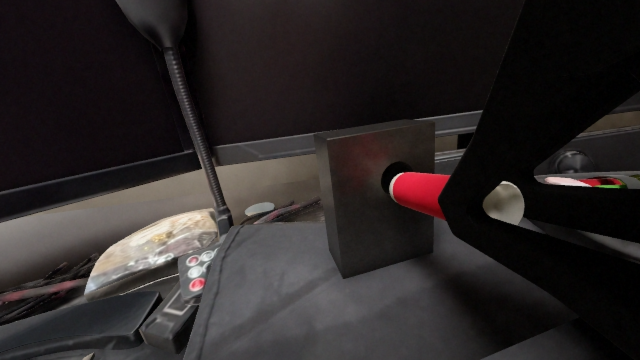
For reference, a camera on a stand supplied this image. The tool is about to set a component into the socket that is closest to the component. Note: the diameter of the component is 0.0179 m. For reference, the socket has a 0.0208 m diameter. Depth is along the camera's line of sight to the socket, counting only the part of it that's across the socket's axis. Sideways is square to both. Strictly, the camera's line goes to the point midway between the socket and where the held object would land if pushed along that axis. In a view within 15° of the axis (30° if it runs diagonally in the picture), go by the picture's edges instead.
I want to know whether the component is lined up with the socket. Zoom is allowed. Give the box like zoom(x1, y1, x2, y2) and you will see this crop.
zoom(340, 100, 530, 290)
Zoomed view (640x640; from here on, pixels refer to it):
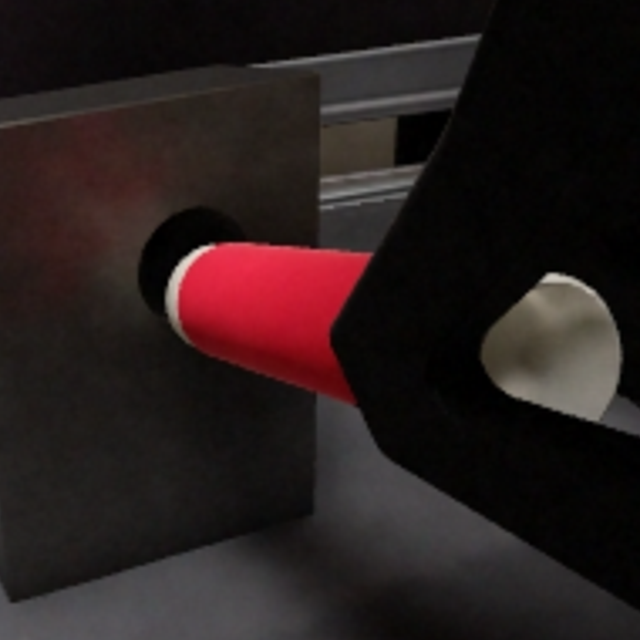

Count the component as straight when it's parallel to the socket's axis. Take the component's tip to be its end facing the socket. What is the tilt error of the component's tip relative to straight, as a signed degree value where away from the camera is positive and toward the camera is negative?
+7°

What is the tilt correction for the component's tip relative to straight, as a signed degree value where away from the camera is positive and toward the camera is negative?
-7°

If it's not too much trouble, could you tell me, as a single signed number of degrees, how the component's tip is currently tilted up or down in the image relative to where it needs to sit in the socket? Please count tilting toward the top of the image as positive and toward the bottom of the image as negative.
-9°

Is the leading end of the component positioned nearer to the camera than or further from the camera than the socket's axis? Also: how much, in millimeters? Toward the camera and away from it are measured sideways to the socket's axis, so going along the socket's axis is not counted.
1 mm nearer

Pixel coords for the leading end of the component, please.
[213, 297]

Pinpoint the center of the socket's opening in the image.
[194, 266]

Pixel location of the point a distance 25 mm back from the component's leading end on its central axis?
[316, 319]

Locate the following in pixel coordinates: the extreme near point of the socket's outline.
[146, 242]

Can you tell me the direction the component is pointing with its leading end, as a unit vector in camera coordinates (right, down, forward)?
[-0.19, -0.08, 0.98]

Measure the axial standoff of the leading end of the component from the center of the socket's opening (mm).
10

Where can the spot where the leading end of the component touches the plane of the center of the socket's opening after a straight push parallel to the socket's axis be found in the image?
[181, 280]

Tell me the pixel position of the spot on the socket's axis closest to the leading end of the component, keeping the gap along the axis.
[227, 283]

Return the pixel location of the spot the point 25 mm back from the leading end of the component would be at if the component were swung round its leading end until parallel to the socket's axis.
[321, 354]

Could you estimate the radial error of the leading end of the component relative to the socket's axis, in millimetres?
3
